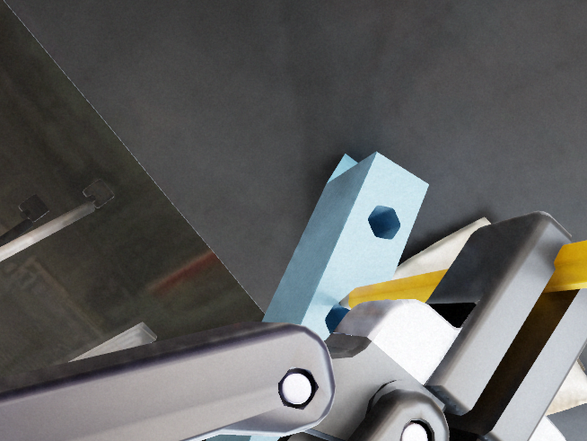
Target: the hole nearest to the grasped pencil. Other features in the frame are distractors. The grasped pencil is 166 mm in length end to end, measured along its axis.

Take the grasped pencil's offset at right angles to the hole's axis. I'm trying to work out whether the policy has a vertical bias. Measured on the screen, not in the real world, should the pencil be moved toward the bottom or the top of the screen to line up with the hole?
Bottom
